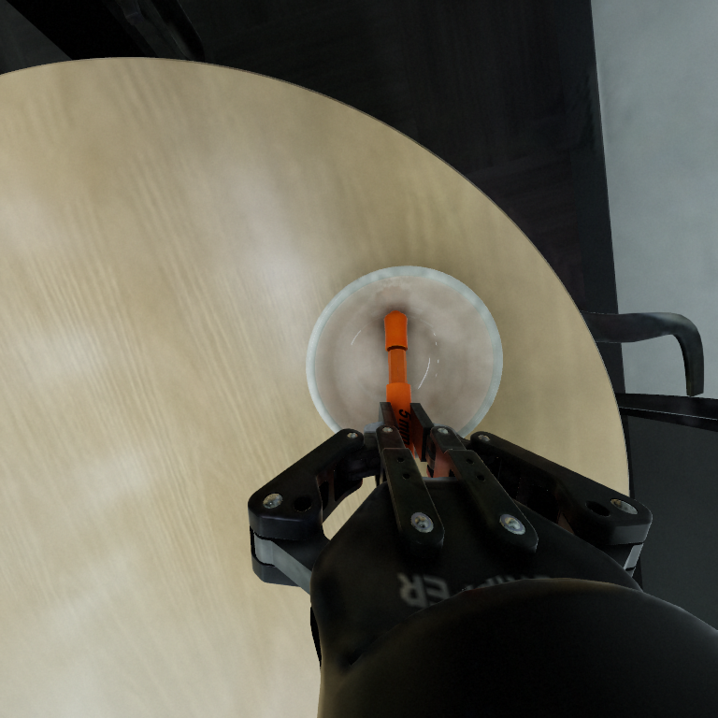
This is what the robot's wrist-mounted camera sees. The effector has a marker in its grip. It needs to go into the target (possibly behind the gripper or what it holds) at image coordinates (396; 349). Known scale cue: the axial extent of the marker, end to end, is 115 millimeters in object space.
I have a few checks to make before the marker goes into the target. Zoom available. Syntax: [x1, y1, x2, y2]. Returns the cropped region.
[340, 310, 440, 410]
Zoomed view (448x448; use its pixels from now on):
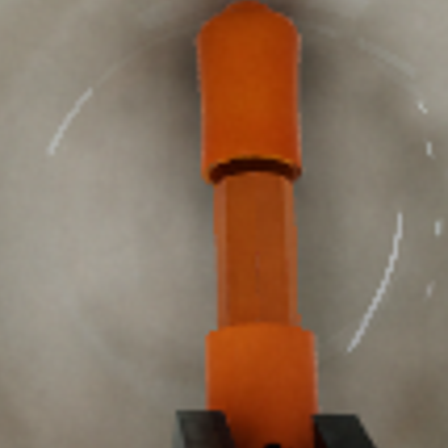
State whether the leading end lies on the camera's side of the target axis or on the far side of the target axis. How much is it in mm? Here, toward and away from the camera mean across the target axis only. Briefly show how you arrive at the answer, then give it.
Leading end at (253, 187), target at (251, 174)
Gap along the axis ≈ 2.5 mm
Pushed straight in, it lands at (253, 174)
Its miss has a component of 0.3 px towards the camera
Scale that way ≈ 2.26 px/mm
Offset = 0.3 / 2.26 = 0.1 mm
Answer: camera's side, 0.1 mm
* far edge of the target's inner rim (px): (252, 190)
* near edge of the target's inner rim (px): (251, 156)
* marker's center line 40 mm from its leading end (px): (261, 417)
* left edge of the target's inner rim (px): (208, 175)
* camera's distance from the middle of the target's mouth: 18.8 cm
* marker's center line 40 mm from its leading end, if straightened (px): (260, 417)
